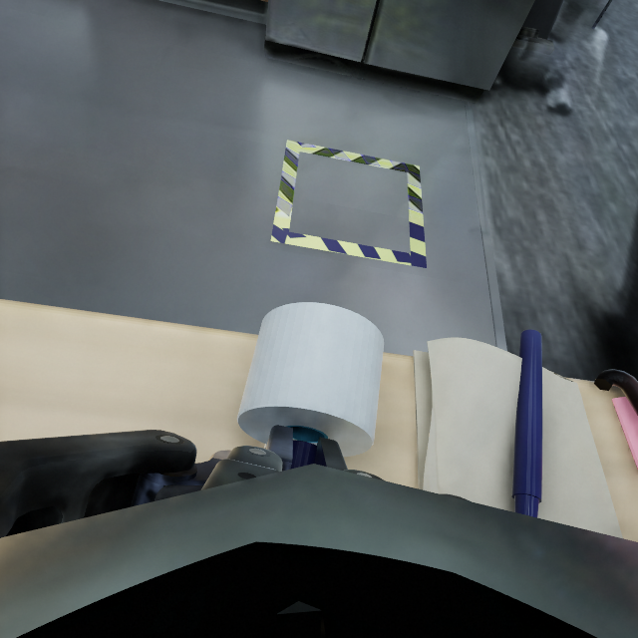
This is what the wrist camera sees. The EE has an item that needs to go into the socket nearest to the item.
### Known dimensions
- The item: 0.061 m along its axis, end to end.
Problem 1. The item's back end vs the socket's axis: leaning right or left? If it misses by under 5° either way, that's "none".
none
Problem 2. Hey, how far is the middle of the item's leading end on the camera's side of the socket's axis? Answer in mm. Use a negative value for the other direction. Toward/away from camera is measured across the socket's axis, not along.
+3
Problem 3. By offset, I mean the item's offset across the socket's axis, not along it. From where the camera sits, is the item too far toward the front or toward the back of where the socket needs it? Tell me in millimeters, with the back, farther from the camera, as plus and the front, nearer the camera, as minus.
-3 mm
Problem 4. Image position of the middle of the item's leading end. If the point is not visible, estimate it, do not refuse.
(302, 446)
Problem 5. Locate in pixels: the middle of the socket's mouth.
(304, 434)
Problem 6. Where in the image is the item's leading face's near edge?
(303, 440)
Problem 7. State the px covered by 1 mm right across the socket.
3.1
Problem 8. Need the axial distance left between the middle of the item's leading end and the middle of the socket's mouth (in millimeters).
5
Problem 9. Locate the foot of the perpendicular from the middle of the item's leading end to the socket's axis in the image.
(301, 448)
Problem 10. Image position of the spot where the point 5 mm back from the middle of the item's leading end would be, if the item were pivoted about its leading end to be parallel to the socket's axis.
(299, 461)
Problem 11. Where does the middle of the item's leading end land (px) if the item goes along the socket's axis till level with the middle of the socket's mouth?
(305, 431)
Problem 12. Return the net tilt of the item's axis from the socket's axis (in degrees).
2
